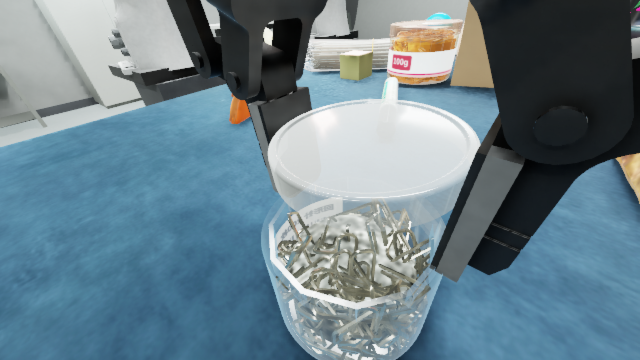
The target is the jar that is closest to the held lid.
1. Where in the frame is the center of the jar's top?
(350,224)

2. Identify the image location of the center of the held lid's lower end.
(365,159)

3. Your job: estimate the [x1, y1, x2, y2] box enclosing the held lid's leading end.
[274, 120, 471, 231]

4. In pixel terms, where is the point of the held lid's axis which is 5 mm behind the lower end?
(365,145)

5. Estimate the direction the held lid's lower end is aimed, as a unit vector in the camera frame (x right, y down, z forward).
[0.11, 0.79, 0.60]

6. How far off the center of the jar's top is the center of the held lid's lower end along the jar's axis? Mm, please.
15 mm

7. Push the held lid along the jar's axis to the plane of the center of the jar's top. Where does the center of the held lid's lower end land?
(363,197)

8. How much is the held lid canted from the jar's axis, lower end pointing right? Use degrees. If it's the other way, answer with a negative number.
2

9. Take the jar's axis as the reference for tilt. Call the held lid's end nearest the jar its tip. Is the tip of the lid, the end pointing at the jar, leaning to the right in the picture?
Yes

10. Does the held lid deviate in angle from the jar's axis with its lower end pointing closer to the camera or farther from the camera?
Farther

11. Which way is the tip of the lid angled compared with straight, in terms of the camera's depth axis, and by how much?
Away from the camera, 2°

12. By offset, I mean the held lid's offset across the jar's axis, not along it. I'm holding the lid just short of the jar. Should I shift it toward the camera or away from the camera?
I should shift it toward the camera.

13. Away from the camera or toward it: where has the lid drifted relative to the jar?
Away from it
